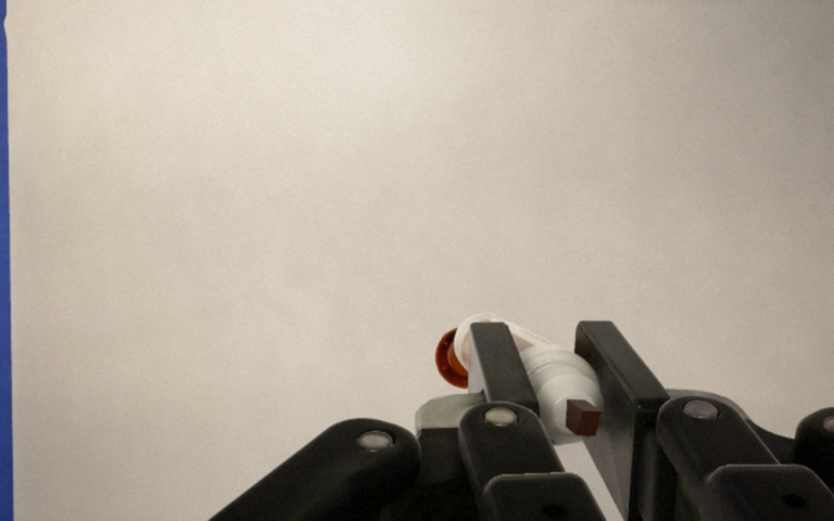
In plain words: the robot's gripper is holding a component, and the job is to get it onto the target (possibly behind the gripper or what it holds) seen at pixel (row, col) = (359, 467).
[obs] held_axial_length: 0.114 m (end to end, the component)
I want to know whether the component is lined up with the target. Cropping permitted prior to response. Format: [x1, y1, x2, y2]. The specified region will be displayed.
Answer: [430, 310, 540, 420]
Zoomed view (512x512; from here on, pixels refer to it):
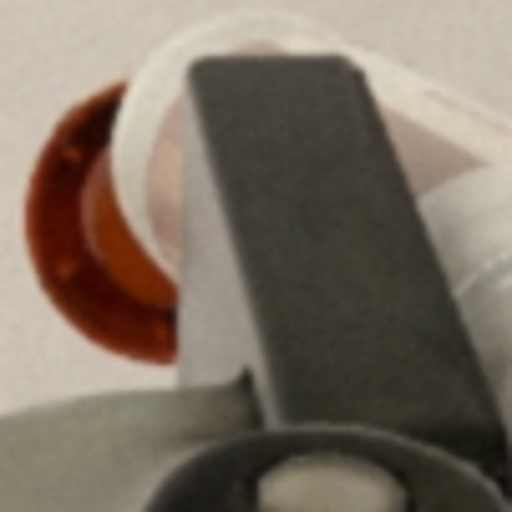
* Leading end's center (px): (255, 154)
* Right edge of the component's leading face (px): (399, 153)
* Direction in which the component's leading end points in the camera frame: [-0.06, -0.01, 1.00]
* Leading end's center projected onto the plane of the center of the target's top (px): (252, 151)
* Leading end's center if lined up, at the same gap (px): (177, 231)

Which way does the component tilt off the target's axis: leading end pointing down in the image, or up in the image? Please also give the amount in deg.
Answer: Up, 1.1 degrees

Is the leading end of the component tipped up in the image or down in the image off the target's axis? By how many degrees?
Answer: Up, 1.1 degrees

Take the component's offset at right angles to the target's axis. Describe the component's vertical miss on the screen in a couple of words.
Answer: Too far up

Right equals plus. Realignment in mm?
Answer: -4.7 mm

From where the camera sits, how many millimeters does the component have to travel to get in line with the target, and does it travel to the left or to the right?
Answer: 4.7 mm, to the left

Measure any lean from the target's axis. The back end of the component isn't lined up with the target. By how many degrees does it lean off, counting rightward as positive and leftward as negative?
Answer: +3.8°
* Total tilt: 4.0 degrees
